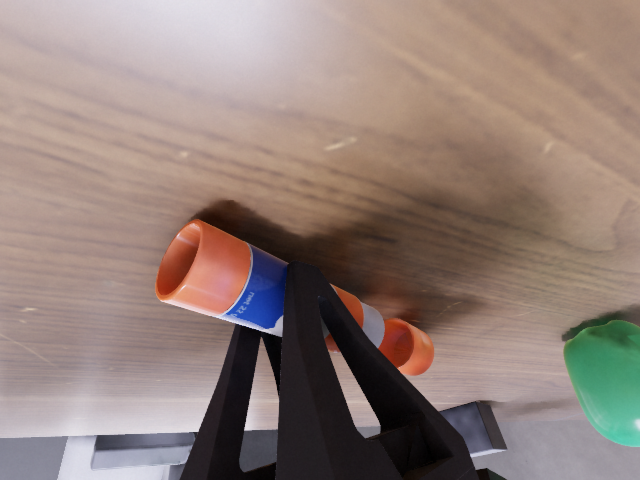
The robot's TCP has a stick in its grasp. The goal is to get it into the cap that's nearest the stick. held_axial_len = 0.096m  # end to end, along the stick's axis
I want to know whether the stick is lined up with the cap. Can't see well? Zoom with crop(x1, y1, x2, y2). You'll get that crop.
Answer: crop(150, 180, 450, 480)
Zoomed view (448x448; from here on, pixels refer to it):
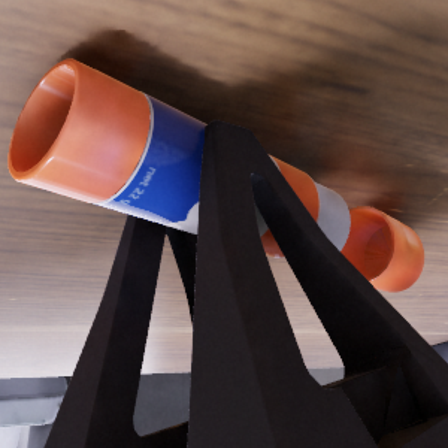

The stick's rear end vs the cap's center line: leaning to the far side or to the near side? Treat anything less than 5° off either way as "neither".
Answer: neither

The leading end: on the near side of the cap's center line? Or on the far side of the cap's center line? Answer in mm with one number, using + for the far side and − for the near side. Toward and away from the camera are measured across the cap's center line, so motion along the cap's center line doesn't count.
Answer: -1.8

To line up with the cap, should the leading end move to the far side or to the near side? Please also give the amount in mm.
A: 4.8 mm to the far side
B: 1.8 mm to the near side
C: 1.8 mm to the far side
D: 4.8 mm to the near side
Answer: C
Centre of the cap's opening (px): (360, 243)
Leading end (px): (318, 225)
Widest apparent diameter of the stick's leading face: 77 px
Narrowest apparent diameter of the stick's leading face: 60 px
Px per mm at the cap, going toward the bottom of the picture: 2.8
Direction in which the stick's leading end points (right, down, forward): [0.66, 0.40, 0.63]
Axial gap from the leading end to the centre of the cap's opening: 28.8 mm
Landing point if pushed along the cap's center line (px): (364, 244)
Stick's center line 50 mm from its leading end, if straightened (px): (208, 179)
